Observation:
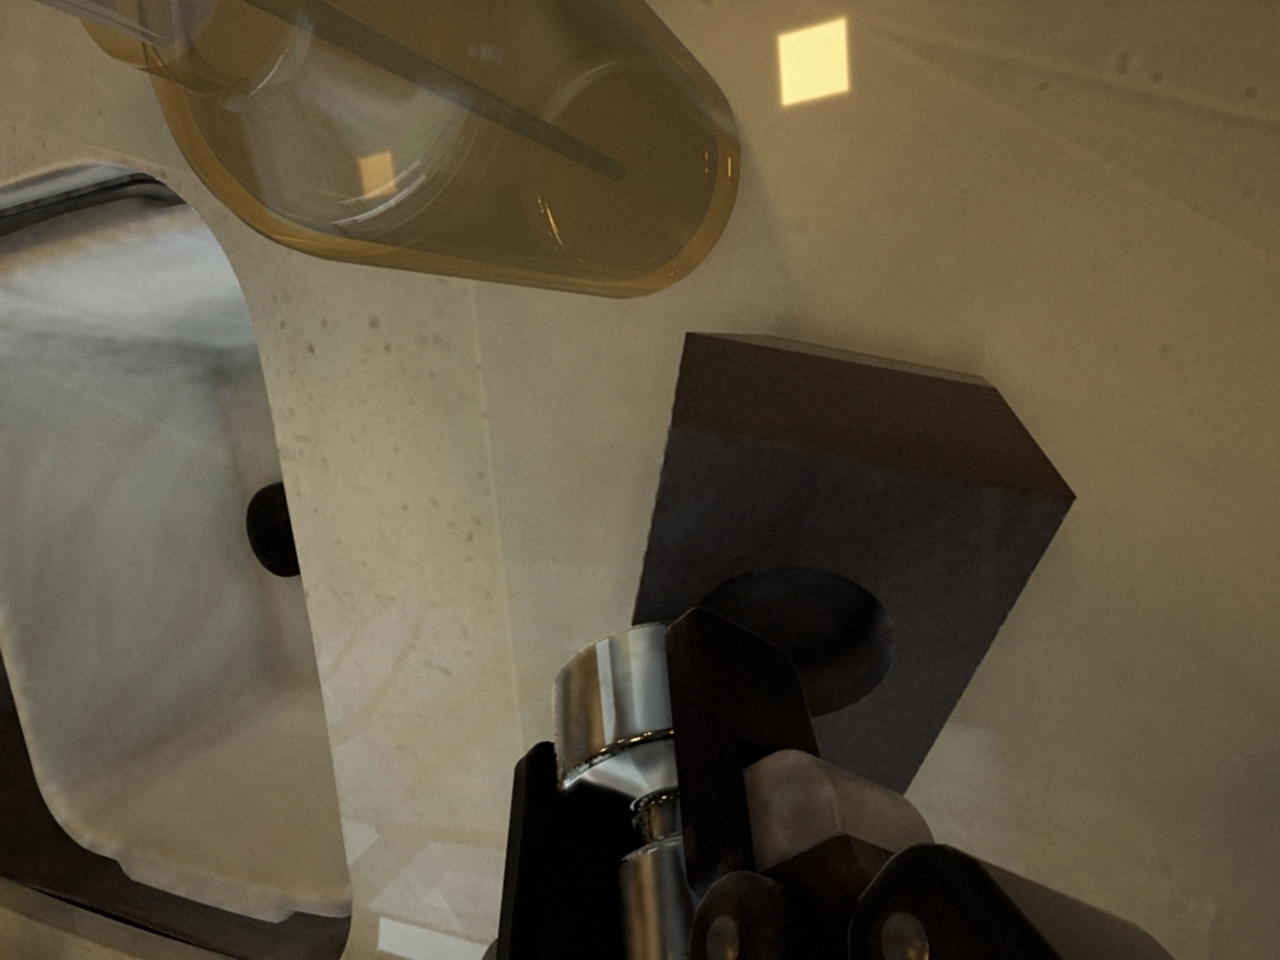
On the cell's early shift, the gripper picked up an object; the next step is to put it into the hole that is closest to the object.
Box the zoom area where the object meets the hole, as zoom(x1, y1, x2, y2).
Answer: zoom(370, 210, 1120, 960)
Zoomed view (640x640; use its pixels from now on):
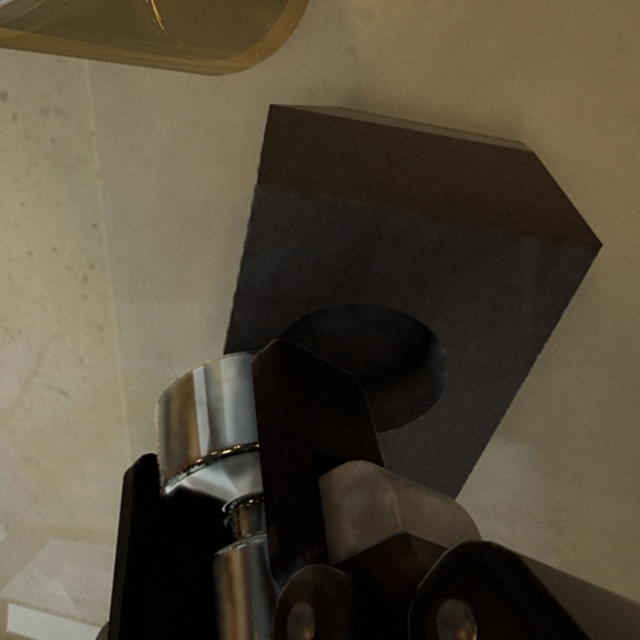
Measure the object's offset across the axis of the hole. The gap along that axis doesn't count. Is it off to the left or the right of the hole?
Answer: left
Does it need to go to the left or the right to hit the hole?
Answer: right
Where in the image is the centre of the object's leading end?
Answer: (245, 399)
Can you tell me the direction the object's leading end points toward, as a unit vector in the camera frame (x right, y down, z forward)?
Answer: [-0.13, -0.69, 0.71]
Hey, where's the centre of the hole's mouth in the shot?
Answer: (355, 374)
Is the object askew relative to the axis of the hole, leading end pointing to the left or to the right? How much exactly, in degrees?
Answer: 13° left
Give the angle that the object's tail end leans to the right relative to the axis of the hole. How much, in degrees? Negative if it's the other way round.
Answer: +13
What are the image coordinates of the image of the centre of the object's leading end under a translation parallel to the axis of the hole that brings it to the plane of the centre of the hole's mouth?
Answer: (248, 371)
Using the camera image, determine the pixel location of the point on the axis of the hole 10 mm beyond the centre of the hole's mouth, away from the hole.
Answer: (358, 411)
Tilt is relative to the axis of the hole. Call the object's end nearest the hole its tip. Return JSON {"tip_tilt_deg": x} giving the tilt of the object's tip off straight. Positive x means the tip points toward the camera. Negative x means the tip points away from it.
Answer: {"tip_tilt_deg": 13}
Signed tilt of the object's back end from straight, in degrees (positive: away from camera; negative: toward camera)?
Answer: +13°
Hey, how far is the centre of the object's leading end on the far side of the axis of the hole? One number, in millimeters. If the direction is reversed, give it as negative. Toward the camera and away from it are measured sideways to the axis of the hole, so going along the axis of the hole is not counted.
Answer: +0.6
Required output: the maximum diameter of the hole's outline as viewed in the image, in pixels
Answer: 181
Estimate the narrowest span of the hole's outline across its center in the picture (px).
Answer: 130
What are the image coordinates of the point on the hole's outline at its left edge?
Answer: (266, 369)
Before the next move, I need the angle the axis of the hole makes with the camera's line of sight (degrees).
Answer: 45
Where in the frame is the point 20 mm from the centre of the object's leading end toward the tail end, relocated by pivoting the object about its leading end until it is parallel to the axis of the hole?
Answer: (234, 487)
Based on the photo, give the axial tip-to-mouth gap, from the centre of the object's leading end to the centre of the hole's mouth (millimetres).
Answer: 8.0
